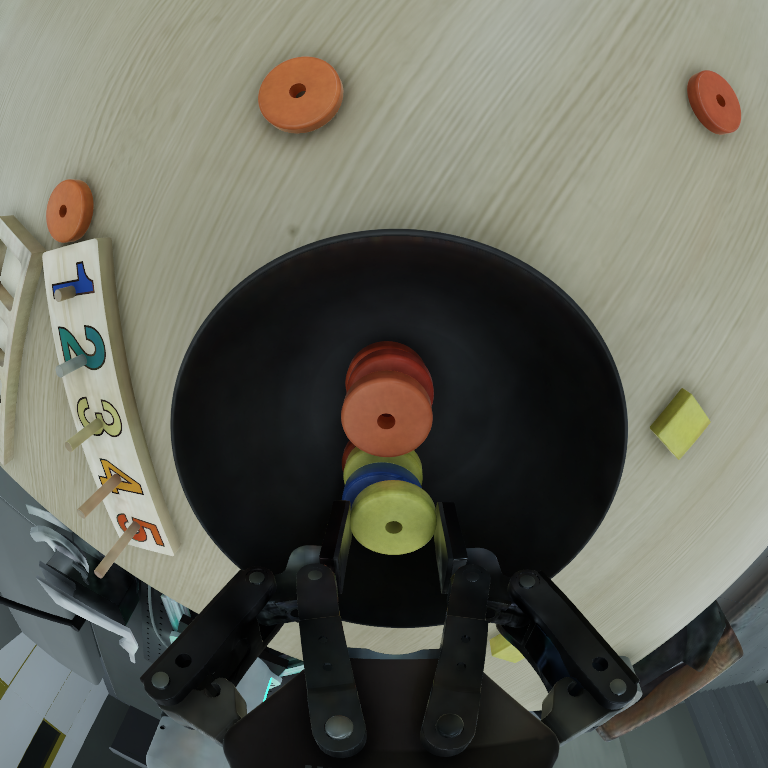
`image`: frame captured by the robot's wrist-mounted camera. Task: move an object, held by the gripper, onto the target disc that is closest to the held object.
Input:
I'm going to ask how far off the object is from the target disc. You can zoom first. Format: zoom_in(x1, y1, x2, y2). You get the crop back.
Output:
zoom_in(280, 420, 470, 610)
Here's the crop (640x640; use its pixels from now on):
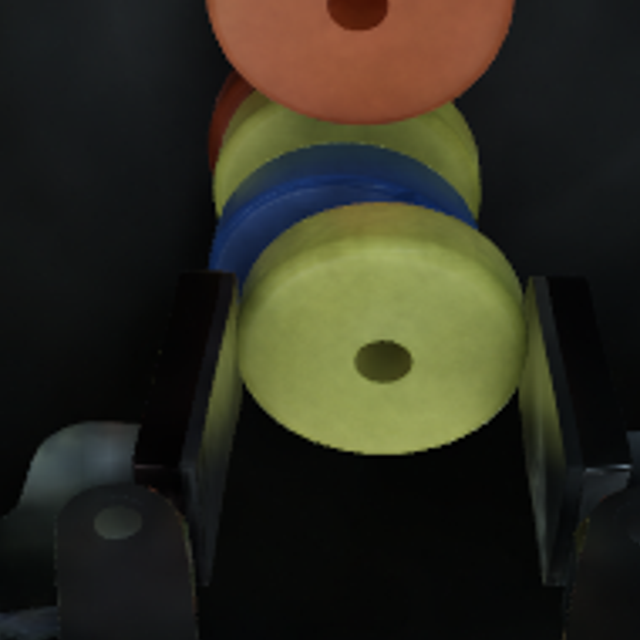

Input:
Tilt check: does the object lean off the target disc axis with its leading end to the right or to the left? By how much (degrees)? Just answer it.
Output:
left, 1.7 degrees

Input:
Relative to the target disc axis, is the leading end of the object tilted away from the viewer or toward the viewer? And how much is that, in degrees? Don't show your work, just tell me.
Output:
away, 0.8 degrees

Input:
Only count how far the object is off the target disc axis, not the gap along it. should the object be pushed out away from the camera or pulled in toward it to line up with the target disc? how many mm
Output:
pushed out away from the camera, 1.8 mm

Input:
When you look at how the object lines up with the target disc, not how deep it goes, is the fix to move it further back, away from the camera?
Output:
Yes

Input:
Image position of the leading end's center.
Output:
(382, 309)

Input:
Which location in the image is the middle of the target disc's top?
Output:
(343, 293)

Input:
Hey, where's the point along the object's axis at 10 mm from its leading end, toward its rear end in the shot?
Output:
(381, 359)

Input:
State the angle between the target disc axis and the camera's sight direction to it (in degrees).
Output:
39.7 degrees

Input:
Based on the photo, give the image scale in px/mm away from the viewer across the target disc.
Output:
5.6

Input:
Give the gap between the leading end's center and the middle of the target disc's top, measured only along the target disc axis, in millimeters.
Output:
5.0 mm

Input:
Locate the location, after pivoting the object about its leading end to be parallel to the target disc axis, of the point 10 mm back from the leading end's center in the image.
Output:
(379, 360)

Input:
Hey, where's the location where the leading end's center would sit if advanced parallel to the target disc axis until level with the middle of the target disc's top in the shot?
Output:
(383, 286)

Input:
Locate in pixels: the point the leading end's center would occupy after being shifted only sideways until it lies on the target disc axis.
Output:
(341, 317)
